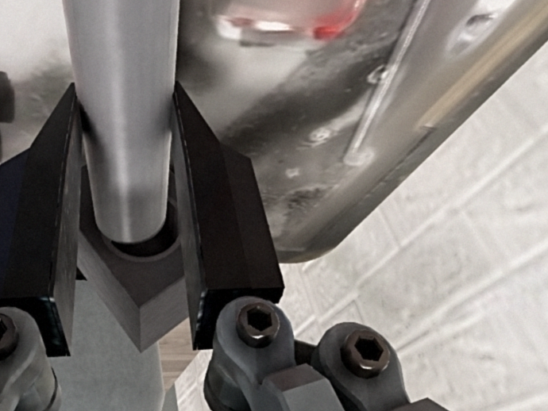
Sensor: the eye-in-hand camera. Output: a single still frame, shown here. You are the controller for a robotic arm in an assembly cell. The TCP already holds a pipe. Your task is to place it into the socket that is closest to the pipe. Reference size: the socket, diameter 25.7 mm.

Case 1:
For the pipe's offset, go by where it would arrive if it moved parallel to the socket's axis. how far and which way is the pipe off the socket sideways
3.9 mm left
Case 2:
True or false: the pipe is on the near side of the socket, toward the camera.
True
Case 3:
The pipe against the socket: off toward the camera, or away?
toward the camera
